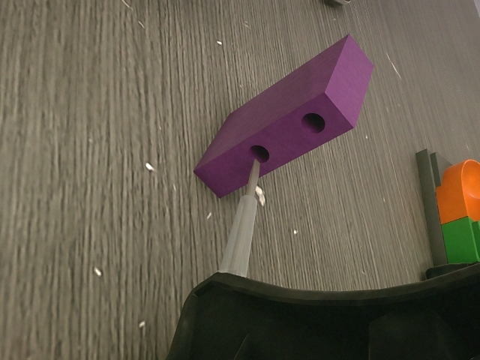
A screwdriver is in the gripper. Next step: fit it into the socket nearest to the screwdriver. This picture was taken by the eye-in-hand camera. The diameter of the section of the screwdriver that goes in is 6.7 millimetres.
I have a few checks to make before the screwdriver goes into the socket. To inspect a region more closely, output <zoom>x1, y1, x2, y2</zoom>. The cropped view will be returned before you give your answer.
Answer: <zoom>200, 130, 300, 230</zoom>
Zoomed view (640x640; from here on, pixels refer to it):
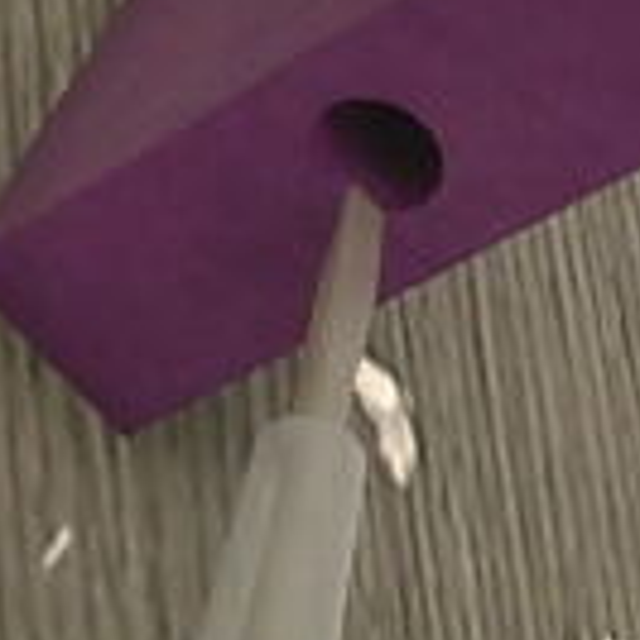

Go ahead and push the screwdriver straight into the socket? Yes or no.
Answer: No. Tilt the screwdriver's back end 9° to the left and 5° further from the camera, pivoting on its leading end. Move the screwdriver 0.8 mm to the left and 1.8 mm nearer to the camera. Then slide it straight in.
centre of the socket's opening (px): (376, 155)
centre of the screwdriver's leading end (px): (366, 201)
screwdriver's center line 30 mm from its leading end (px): (292, 537)
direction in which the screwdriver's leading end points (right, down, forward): [0.16, -0.63, 0.76]
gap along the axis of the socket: 2.1 mm
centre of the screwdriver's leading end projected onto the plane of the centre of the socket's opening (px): (377, 181)
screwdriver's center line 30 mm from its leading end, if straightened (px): (198, 533)
